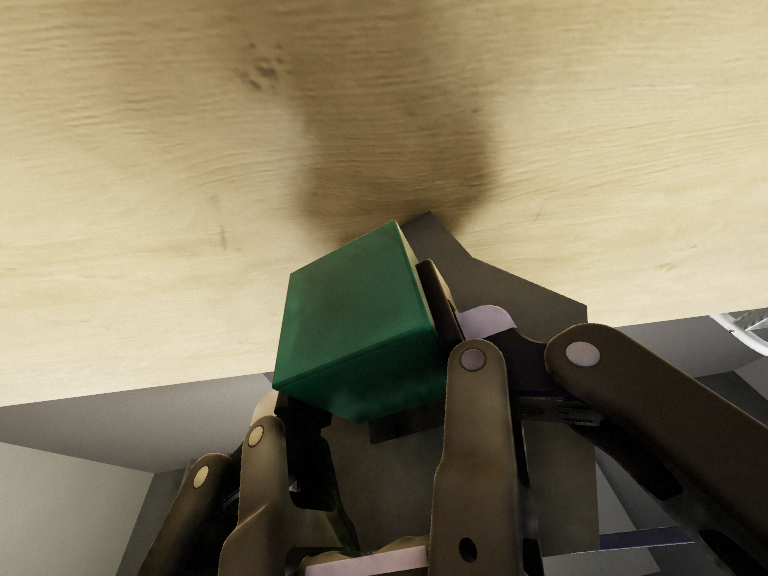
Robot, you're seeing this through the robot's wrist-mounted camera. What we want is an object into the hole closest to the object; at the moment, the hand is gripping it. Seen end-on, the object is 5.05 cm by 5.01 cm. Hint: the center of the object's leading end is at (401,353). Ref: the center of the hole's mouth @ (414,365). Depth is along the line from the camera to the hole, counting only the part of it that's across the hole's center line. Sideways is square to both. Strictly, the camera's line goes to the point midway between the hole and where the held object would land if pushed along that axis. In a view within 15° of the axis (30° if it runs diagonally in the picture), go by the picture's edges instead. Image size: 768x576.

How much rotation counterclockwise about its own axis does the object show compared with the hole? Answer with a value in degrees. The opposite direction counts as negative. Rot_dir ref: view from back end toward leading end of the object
+1

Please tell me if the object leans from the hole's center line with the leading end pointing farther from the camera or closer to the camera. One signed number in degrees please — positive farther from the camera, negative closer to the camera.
0

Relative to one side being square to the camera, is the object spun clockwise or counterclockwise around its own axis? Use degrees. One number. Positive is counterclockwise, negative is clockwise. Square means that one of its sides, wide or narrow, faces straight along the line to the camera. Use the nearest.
-29

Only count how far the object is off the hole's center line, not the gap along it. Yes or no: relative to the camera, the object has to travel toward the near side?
Yes

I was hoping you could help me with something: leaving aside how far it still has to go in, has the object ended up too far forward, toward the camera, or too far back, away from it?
back

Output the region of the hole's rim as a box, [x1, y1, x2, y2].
[360, 299, 497, 446]

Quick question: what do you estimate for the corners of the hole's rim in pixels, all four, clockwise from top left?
(360,336), (451,299), (497,410), (370,446)

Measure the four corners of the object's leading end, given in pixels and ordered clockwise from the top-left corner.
(352,328), (436,292), (474,389), (359,426)

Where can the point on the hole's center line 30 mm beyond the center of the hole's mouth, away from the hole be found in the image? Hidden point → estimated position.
(387,338)

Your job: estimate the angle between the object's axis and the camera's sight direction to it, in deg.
34

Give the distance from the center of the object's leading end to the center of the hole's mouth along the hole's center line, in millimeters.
9

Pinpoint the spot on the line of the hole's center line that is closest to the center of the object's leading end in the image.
(407,358)

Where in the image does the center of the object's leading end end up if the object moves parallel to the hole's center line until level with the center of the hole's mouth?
(408,360)

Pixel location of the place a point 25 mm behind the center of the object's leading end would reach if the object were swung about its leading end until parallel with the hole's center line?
(376,328)
